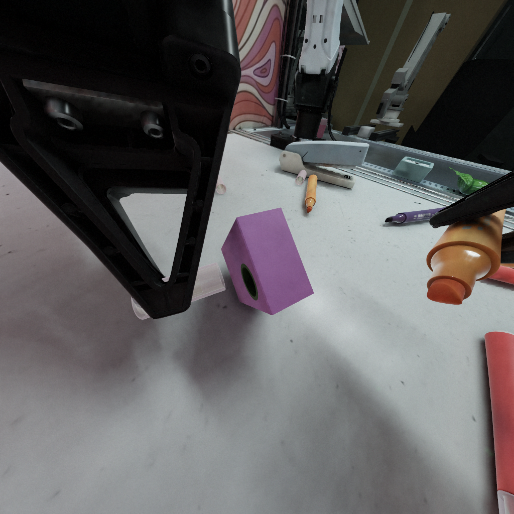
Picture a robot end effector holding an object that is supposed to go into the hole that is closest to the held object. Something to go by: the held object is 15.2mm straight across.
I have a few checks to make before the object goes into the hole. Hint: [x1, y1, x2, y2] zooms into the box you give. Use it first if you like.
[180, 230, 280, 330]
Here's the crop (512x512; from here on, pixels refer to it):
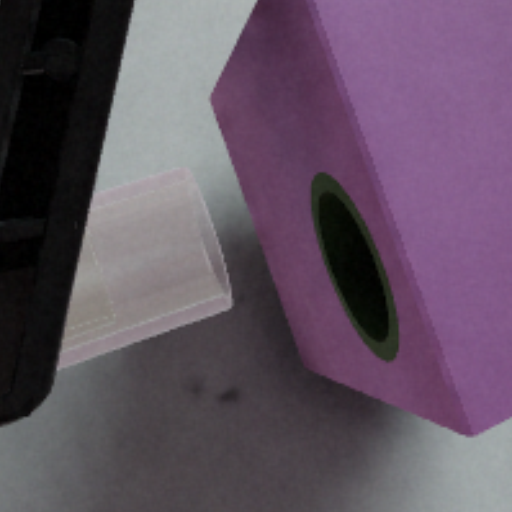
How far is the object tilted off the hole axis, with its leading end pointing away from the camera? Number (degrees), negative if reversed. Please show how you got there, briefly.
If it were straight, the object would be seen about 83° from end-on
It's seen about 84° from end-on
Its tail end leans 84 - 83 = 1° further from the camera, so its leading end points nearer to the camera
=> -1
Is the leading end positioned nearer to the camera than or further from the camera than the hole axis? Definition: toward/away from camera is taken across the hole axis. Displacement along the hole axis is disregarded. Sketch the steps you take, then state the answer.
Leading end at (207, 236), hole at (351, 266)
Gap along the axis ≈ 12.0 mm
Pushed straight in, it lands at (315, 197)
Its miss has a component of 9.5 px further from the camera
Scale that way ≈ 2.53 px/mm
Offset = 9.5 / 2.53 = 3.8 mm
=> further
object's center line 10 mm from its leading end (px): (107, 270)
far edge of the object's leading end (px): (202, 242)
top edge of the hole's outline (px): (323, 191)
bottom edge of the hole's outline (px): (379, 342)
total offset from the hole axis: 8.9 mm
